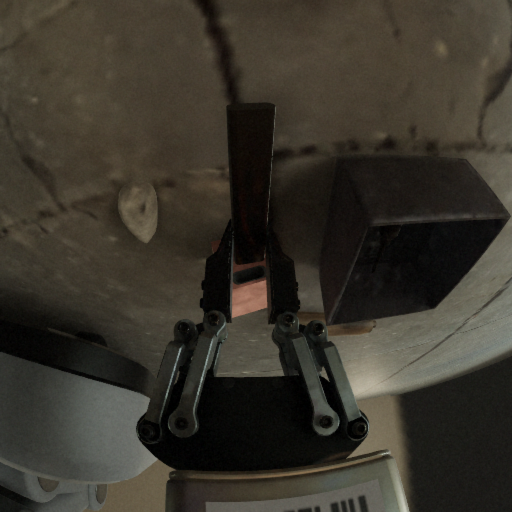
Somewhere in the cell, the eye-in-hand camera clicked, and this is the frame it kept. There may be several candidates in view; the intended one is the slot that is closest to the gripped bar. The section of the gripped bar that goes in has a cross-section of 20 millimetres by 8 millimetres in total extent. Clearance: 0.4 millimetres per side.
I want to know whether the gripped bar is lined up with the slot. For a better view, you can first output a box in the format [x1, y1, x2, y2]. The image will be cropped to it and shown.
[160, 140, 330, 310]
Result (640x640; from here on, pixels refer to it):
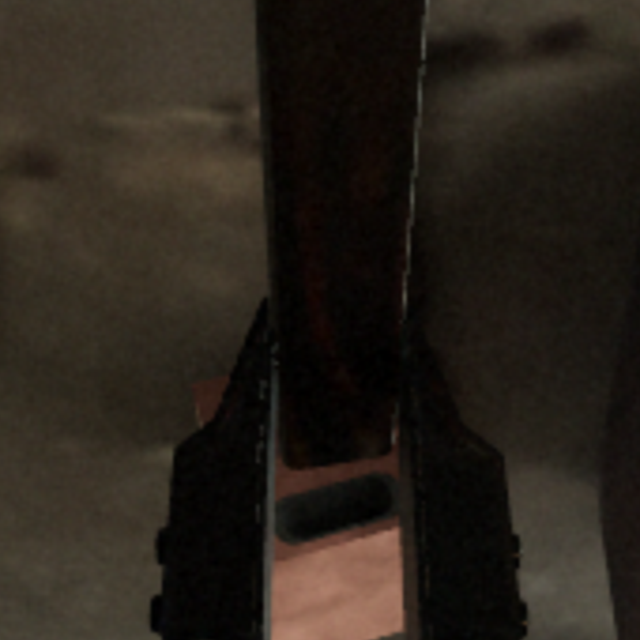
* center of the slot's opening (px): (337, 507)
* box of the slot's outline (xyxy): [281, 478, 393, 537]
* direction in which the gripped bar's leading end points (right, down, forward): [-0.03, 0.61, 0.79]
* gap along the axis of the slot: 13.3 mm
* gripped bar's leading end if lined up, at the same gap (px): (336, 466)
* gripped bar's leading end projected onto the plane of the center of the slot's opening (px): (337, 488)

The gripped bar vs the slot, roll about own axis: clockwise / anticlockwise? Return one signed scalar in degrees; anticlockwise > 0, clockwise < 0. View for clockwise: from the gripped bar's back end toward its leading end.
-6

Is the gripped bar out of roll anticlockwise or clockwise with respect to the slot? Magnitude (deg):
clockwise, 6 degrees

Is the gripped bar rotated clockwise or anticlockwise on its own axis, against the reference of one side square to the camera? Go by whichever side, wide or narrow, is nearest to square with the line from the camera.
anticlockwise

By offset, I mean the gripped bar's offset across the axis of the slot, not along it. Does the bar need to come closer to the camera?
Yes.

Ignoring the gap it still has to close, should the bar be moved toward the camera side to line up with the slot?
Yes

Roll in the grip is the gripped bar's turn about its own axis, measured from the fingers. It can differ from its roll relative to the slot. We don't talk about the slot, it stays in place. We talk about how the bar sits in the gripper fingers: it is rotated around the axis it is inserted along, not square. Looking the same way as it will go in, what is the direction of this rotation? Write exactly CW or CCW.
CCW

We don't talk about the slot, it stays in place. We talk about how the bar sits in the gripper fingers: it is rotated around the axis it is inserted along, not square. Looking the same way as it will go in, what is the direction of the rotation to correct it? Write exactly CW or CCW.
CW

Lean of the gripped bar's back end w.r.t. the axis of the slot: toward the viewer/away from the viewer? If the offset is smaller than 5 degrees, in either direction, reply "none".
none

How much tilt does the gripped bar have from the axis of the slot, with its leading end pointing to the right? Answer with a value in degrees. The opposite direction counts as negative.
-1
